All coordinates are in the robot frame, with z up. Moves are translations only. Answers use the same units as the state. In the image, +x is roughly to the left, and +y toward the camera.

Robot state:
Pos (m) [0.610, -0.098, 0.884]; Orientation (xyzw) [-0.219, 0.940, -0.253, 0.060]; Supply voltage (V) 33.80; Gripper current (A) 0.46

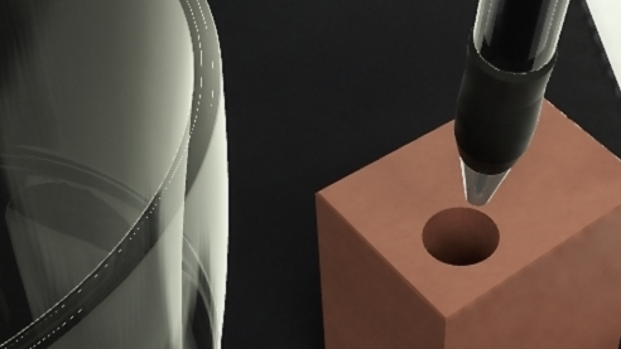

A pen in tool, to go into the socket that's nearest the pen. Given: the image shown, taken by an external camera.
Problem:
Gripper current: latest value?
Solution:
0.46 A
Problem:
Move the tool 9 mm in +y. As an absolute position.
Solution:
[0.610, -0.089, 0.884]
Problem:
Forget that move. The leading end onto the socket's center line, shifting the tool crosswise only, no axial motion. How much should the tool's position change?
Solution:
[0.003, -0.005, 0.000]
